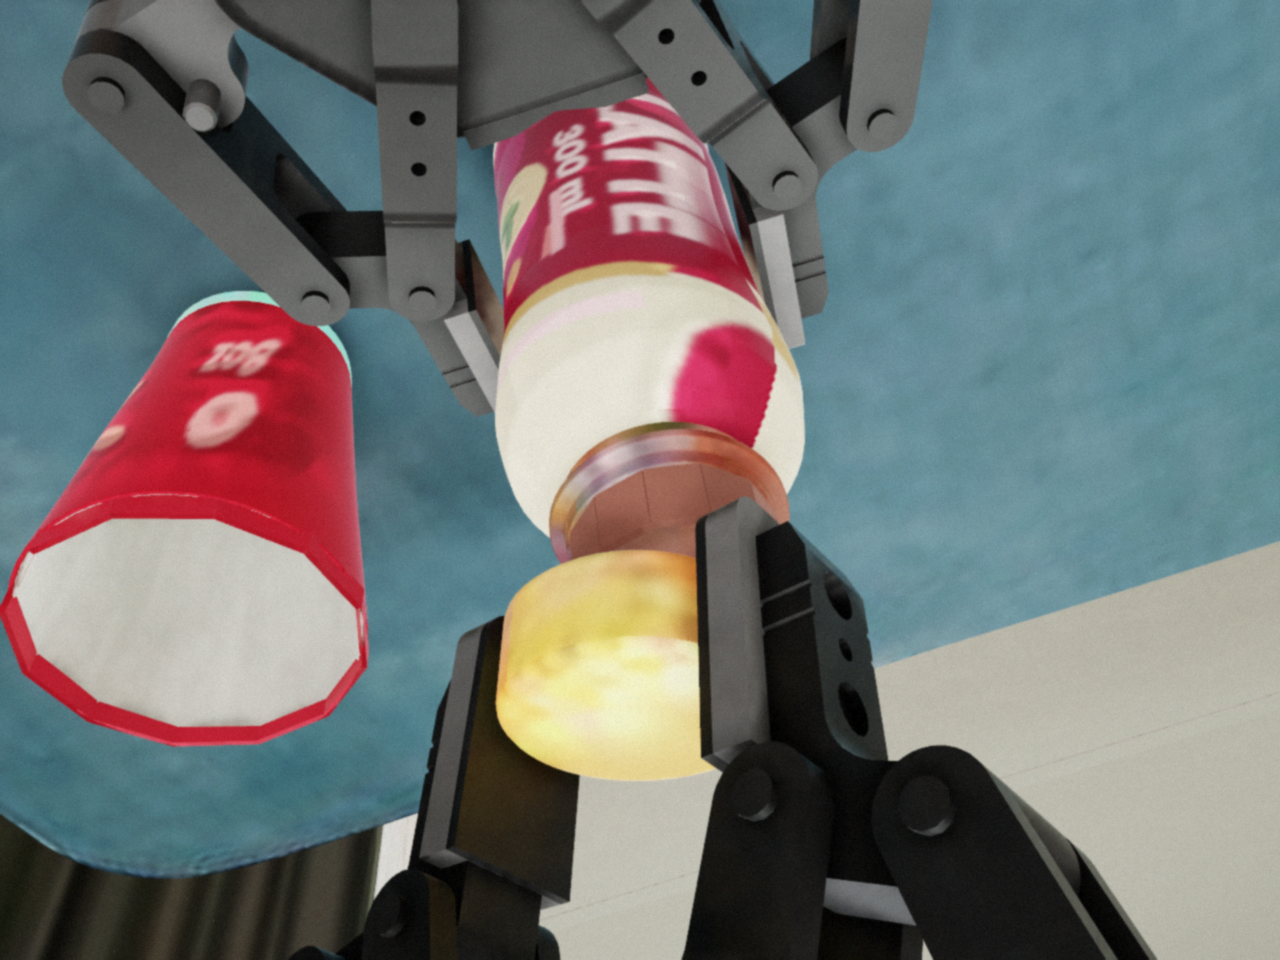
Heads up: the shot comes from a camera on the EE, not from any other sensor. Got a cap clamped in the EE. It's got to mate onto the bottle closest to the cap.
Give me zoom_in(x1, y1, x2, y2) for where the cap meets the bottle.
zoom_in(290, 380, 820, 910)
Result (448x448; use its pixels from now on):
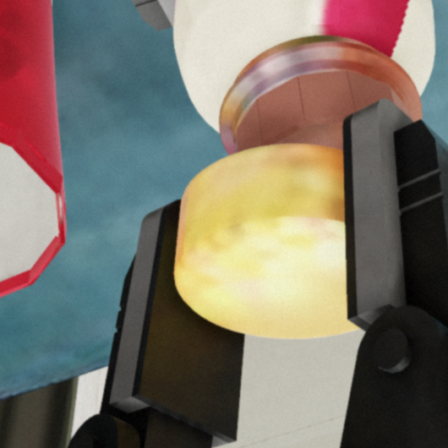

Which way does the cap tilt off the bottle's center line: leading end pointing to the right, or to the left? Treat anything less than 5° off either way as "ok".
Right

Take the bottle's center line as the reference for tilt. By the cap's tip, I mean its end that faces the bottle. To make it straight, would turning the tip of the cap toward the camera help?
No

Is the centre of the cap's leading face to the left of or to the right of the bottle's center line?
Left

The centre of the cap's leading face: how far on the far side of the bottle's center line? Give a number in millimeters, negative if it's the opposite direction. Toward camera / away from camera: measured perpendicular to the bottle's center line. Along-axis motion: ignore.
-1

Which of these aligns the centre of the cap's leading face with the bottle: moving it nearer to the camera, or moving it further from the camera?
Further
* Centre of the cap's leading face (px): [294, 206]
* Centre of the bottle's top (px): [332, 184]
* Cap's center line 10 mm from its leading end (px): [292, 256]
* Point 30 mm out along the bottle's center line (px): [361, 325]
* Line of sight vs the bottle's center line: 46°
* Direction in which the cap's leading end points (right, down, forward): [0.02, -0.73, 0.68]
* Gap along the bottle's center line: 5 mm
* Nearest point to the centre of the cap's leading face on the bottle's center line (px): [336, 204]
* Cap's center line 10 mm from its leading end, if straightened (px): [300, 251]
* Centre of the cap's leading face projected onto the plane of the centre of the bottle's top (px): [291, 185]
